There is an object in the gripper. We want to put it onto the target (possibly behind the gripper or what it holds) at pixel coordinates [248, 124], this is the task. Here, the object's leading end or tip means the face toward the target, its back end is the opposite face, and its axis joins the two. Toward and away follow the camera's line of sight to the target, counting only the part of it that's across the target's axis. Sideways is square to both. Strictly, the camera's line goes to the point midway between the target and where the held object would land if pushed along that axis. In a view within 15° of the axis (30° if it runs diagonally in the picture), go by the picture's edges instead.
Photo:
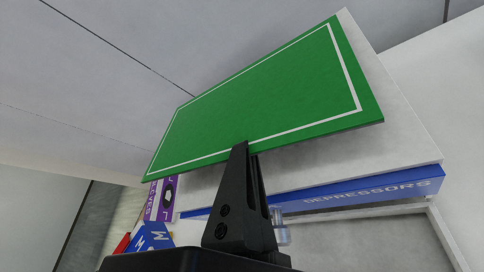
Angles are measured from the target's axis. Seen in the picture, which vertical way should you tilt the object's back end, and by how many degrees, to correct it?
Down, 10°

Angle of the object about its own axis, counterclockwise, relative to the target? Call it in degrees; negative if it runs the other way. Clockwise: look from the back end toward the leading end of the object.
-3

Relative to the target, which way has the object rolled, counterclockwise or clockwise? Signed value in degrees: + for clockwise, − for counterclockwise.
3
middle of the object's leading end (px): (226, 112)
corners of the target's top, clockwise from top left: (190, 113), (345, 5), (446, 158), (174, 213)
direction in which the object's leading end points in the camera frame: [0.59, 0.54, 0.60]
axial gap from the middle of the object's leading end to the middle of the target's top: 34 mm
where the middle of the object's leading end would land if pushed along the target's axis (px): (247, 125)
